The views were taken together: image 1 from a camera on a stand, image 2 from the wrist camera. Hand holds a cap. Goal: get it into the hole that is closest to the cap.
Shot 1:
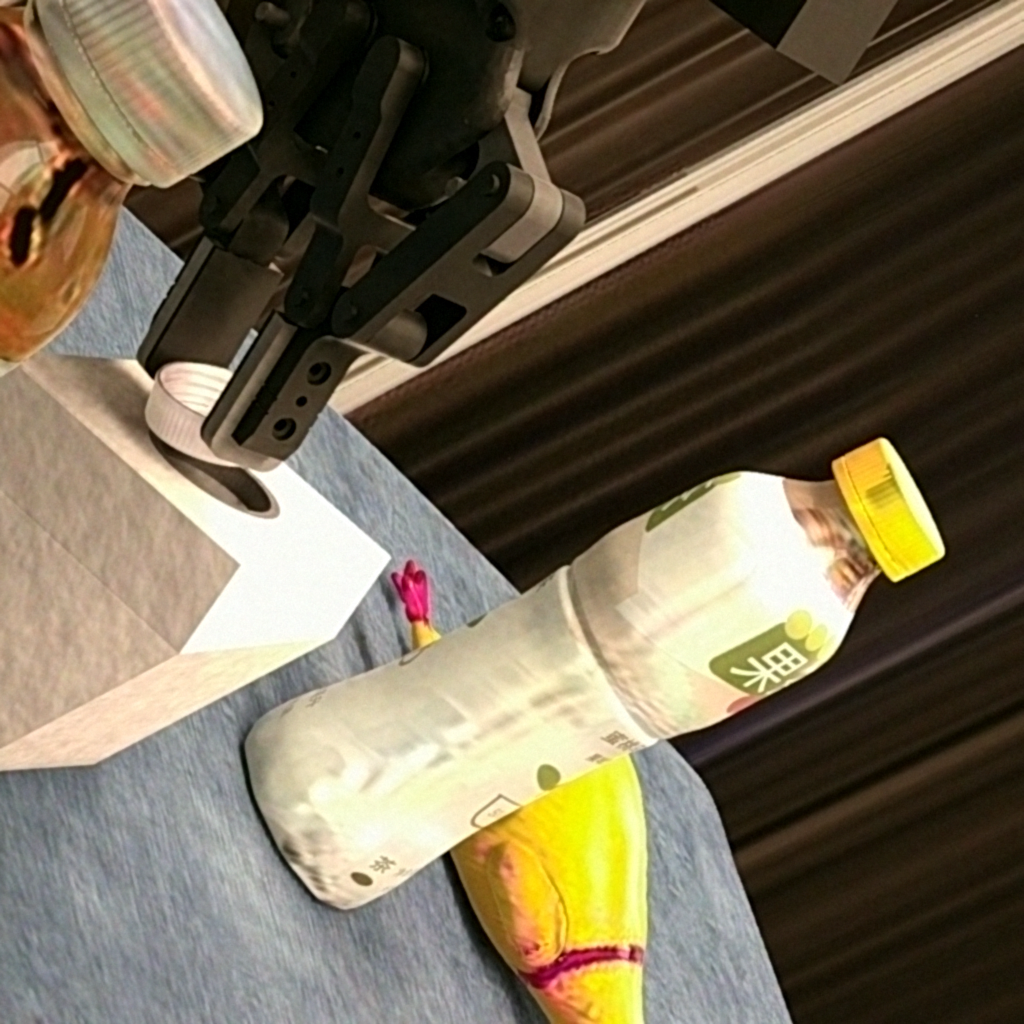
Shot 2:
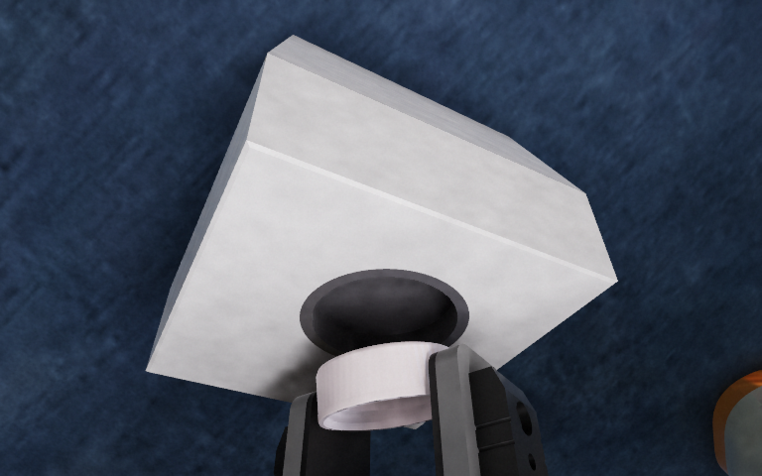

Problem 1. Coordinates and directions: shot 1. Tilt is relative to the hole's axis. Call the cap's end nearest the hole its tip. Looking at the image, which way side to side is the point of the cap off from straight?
Right
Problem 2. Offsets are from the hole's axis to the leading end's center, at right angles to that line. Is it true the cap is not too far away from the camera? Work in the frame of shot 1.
Yes
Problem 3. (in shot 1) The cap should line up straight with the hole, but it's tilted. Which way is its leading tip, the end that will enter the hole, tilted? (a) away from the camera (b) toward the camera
a
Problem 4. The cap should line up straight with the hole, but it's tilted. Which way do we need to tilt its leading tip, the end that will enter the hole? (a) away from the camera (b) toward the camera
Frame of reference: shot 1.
b
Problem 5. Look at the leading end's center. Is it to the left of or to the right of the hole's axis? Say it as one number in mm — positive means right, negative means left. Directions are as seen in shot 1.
-6.9
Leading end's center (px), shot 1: [205, 434]
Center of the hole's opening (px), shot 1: [215, 471]
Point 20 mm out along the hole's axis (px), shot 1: [259, 406]
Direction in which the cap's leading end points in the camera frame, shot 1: [-0.36, 0.85, 0.39]
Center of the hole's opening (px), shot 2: [384, 321]
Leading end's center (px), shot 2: [385, 363]
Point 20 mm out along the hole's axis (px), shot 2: [385, 405]
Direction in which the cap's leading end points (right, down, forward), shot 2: [-0.14, -0.87, 0.48]
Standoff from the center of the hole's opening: 6.6 mm
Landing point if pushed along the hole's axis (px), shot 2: [385, 338]
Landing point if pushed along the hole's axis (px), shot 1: [191, 456]
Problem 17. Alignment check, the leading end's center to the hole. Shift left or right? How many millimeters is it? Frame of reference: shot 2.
0.1 mm left
